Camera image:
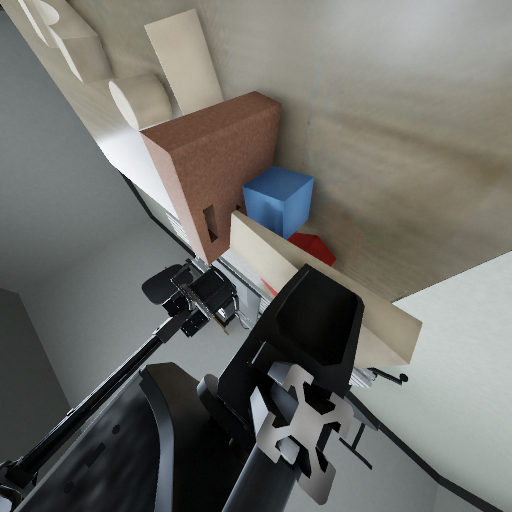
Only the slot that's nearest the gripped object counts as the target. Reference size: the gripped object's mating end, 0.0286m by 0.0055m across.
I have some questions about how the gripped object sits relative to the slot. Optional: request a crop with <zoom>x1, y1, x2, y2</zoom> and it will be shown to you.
<zoom>180, 160, 430, 410</zoom>
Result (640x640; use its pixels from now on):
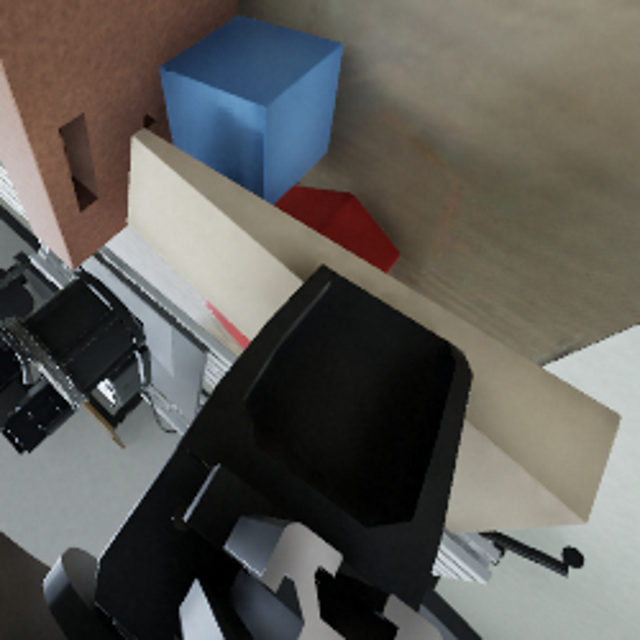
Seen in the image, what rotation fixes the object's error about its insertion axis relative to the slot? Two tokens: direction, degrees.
anticlockwise 7
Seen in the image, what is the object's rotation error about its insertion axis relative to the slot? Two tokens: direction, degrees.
clockwise 7
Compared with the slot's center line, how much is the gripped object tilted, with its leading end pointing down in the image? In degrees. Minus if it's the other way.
1
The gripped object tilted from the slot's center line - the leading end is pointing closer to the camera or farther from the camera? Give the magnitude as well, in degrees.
1° closer
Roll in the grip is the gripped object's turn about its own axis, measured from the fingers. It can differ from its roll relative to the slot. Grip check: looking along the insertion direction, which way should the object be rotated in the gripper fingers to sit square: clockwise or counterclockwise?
Counterclockwise
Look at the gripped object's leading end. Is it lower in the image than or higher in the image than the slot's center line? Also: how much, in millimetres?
5.3 mm higher
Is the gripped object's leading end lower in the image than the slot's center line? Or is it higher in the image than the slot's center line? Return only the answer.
higher
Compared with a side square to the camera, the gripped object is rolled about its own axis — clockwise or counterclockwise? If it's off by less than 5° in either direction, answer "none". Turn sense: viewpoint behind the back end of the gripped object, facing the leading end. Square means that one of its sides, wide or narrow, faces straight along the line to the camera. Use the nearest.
clockwise
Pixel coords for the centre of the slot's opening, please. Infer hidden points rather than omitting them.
(81, 168)
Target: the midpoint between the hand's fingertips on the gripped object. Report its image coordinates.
(344, 336)
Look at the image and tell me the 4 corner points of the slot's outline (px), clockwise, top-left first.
(58, 128), (83, 112), (99, 197), (80, 212)
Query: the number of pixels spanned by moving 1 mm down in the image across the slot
4.4
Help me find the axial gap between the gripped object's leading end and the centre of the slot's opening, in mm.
11.3
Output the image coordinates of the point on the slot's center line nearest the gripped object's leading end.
(116, 196)
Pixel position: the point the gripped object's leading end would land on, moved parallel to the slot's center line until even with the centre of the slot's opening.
(99, 152)
